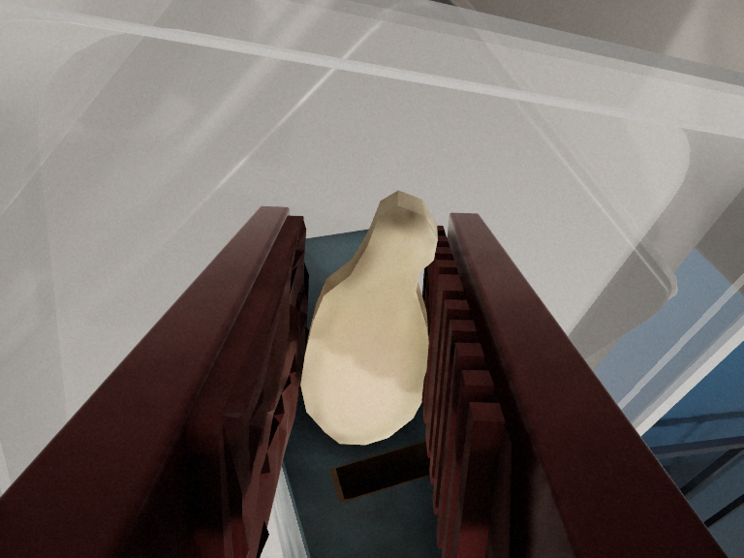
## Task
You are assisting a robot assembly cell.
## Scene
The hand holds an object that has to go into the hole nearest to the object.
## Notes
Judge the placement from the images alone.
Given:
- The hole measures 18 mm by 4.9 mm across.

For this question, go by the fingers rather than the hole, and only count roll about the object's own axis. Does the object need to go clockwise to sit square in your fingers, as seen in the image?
Yes
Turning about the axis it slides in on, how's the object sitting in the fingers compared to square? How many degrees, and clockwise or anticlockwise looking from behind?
5.2 degrees anticlockwise
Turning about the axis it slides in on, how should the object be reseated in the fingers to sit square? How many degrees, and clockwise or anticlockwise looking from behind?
5.2 degrees clockwise
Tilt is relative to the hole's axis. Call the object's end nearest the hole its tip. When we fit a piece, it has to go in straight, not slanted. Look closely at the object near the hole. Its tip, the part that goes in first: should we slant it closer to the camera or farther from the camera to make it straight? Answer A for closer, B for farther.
B
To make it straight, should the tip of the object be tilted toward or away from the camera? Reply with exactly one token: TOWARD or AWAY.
AWAY
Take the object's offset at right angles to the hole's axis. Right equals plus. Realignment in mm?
6.7 mm
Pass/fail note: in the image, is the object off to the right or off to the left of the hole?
Off to the left
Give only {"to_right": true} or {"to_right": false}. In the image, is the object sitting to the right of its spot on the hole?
{"to_right": false}
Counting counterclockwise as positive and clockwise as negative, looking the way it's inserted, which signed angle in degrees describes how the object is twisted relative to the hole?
-18.1°
